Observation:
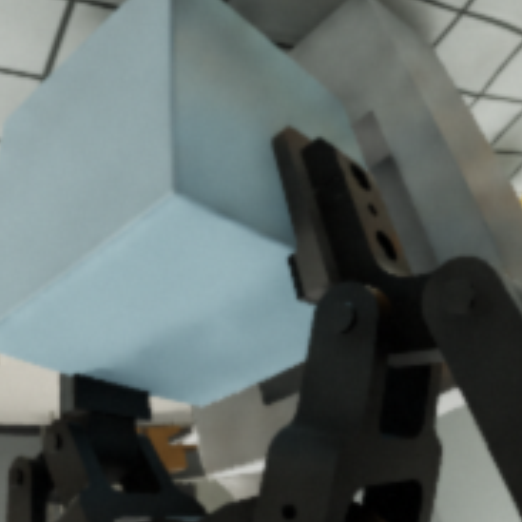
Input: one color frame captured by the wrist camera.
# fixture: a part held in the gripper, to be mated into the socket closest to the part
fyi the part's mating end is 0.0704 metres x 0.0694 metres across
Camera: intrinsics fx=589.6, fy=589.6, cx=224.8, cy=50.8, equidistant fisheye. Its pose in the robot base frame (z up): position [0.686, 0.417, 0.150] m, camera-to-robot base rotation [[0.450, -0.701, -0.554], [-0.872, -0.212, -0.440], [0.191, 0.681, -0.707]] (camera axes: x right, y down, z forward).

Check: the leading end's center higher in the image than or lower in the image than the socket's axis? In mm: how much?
lower, 1 mm
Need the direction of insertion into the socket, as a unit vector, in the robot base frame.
[-0.26, -0.97, 0.00]
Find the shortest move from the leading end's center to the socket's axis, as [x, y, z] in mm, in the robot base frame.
[0.5, -0.1, -0.5]
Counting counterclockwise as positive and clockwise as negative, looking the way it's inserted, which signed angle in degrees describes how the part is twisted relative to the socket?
2°
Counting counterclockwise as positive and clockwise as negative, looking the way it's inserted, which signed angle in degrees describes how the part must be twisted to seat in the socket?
-2°
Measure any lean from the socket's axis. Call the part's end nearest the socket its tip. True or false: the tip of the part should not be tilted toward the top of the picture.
False
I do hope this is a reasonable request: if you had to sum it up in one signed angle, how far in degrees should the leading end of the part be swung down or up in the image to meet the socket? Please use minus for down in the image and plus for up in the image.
+9°
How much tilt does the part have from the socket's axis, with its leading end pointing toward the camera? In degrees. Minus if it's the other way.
1
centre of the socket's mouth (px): [320, 262]
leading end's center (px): [276, 255]
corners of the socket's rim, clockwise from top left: [221, 221], [371, 108], [460, 314], [264, 406]
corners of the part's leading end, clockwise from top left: [182, 217], [342, 101], [419, 304], [202, 408]
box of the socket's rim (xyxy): [221, 108, 460, 406]
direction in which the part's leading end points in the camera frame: [0.69, 0.52, 0.50]
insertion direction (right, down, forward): [0.73, 0.39, 0.57]
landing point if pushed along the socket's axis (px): [319, 264]
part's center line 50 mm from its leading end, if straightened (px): [128, 216]
